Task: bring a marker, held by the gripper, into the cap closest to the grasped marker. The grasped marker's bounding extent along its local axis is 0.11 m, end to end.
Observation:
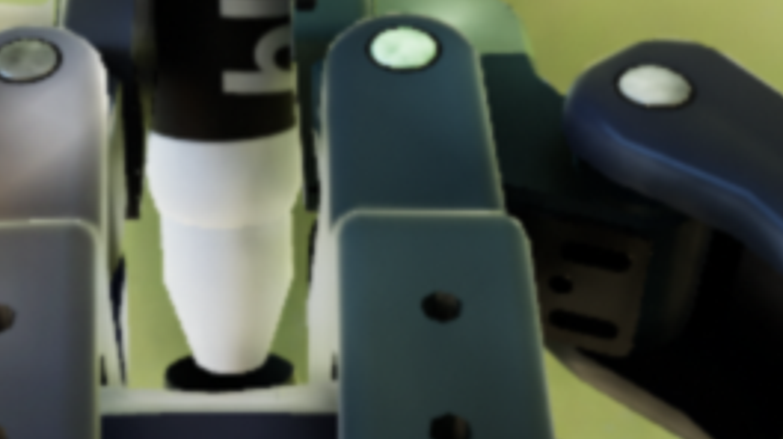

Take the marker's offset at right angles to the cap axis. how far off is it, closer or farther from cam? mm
farther, 2 mm
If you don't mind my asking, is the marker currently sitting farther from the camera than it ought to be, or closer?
farther
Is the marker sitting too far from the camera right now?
Yes
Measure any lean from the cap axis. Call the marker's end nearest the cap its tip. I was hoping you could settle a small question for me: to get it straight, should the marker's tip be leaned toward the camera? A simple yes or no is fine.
Yes
